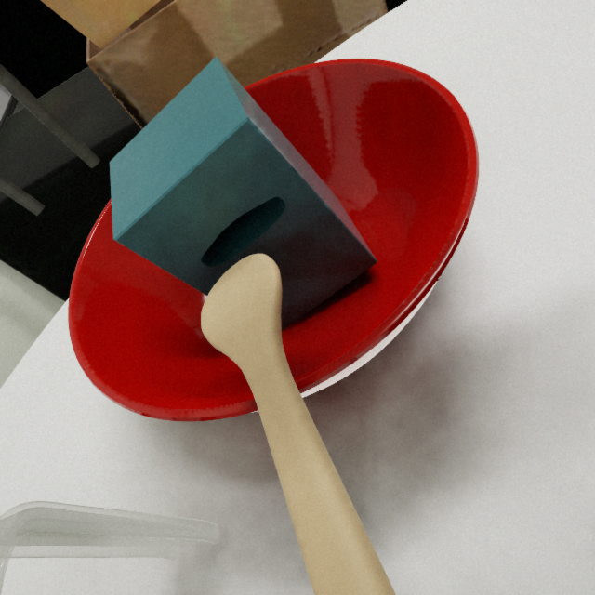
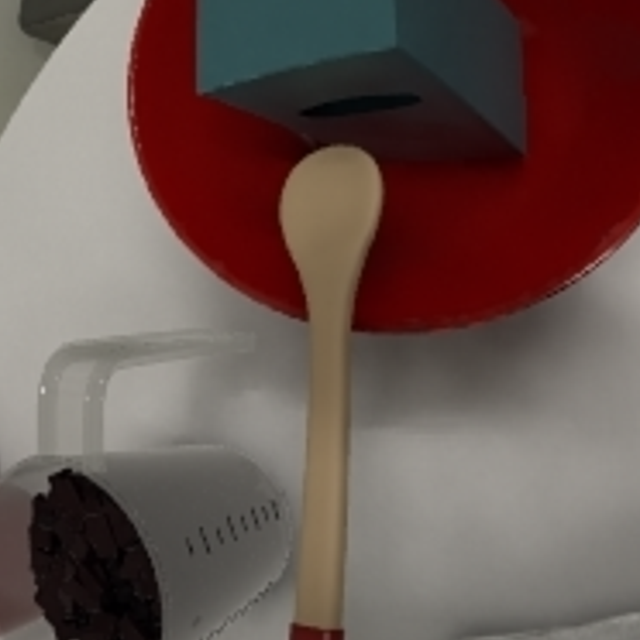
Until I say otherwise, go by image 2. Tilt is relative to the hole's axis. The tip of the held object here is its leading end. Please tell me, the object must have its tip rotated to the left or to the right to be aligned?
To the right.
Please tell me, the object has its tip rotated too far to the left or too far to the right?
Too far to the left.
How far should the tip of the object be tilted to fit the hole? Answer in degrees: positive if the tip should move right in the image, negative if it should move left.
+1.8°
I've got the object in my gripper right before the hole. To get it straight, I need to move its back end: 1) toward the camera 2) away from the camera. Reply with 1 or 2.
2
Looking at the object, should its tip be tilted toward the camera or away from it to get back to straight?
toward
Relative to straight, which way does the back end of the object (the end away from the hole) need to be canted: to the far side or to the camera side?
Far side
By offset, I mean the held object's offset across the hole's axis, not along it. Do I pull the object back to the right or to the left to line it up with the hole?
right
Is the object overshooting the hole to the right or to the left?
left
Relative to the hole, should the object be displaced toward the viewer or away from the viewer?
Toward the viewer
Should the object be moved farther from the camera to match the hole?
No
